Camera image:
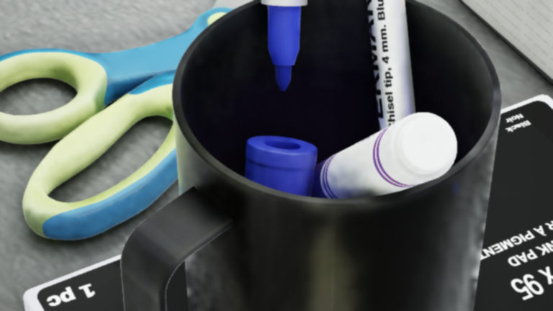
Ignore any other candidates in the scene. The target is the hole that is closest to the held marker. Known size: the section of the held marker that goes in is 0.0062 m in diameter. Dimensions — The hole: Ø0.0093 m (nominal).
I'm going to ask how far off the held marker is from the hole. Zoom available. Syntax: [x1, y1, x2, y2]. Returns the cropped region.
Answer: [180, 0, 410, 230]
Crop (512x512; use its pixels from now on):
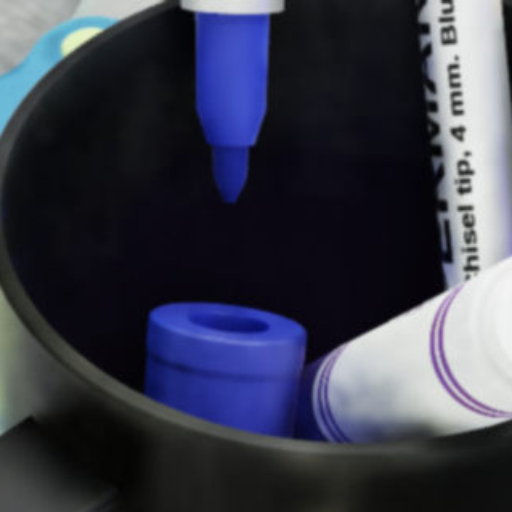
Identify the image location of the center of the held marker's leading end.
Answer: (229, 201)
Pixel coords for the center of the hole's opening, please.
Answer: (228, 322)
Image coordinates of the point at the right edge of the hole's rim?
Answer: (267, 326)
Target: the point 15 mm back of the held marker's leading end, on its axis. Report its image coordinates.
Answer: (232, 76)
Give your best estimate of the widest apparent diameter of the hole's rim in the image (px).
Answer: 79
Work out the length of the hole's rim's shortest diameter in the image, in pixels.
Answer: 18
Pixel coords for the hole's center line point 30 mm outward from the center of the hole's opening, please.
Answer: (256, 77)
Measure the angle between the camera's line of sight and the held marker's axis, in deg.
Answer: 81
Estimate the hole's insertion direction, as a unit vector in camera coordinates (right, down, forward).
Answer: [-0.11, 0.97, 0.24]
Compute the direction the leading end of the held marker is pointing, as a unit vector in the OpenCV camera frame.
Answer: [-0.02, 0.98, 0.19]
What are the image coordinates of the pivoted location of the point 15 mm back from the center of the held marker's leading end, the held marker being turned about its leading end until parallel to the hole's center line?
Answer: (244, 77)
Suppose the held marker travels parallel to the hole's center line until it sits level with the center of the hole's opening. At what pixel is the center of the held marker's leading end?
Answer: (215, 324)
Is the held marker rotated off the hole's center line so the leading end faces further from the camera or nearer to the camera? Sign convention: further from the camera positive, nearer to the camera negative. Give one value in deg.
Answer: -3
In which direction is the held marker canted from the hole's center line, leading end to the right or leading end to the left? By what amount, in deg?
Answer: 5° right
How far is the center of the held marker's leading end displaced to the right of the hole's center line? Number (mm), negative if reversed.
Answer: -1
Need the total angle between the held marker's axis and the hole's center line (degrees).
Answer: 6
